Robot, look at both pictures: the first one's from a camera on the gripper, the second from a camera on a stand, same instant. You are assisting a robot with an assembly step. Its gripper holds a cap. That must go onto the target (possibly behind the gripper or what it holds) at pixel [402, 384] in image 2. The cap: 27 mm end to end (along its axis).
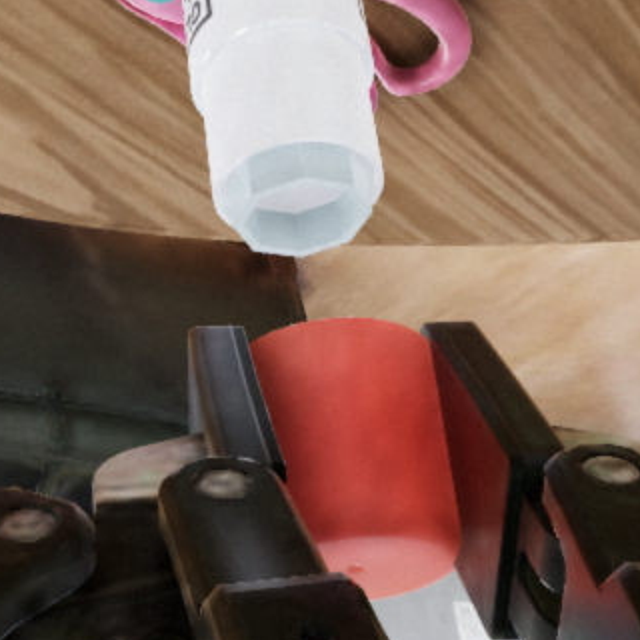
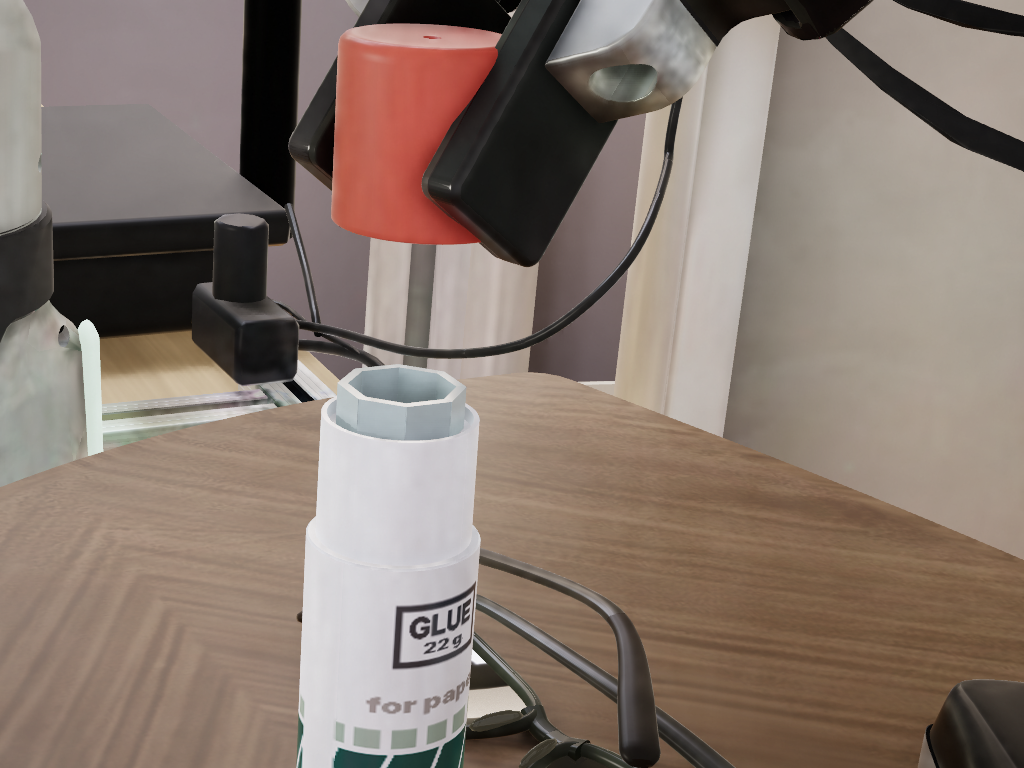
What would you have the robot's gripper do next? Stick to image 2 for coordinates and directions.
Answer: It's lined up and straight, so guide it straight on.
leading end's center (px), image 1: [328, 369]
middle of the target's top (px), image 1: [302, 219]
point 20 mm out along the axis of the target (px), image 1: [320, 347]
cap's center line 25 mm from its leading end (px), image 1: [354, 558]
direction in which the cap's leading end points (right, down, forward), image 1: [-0.05, -0.87, 0.50]
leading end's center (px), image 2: [423, 221]
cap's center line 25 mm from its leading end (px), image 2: [432, 46]
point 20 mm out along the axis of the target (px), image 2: [409, 253]
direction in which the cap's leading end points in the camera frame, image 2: [-0.06, 0.95, 0.32]
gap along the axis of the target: 24.4 mm
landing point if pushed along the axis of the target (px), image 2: [413, 382]
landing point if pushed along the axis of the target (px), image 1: [305, 210]
